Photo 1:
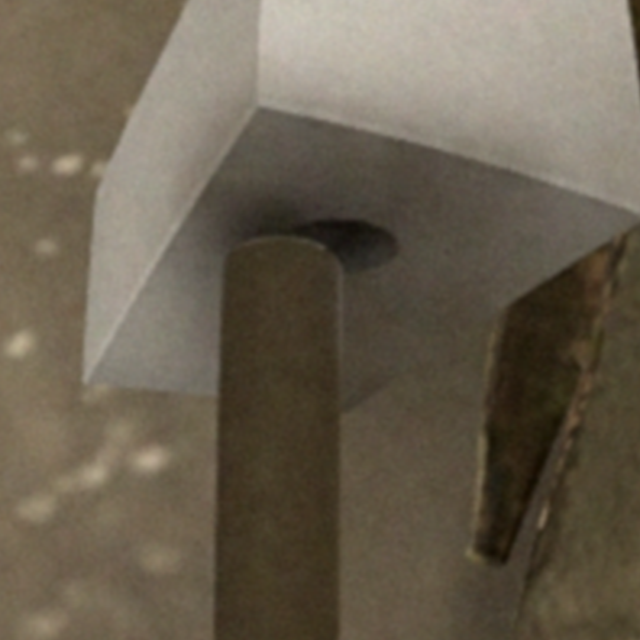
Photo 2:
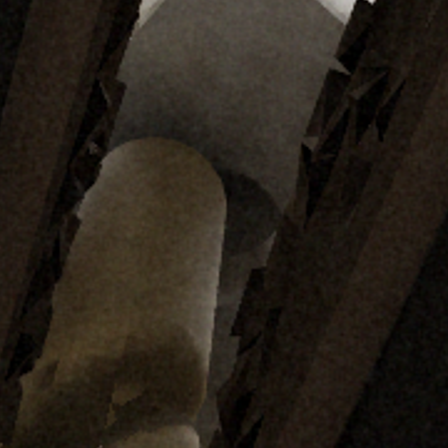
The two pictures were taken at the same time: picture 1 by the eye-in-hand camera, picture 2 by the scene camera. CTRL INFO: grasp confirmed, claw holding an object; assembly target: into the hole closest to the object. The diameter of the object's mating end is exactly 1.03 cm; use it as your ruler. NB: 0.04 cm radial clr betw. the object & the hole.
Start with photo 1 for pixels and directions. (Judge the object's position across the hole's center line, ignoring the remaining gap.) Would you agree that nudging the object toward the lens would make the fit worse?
Yes

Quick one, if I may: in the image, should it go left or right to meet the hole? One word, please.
right

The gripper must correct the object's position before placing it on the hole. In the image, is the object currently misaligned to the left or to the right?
To the left

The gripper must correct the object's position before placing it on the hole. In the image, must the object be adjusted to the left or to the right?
To the right
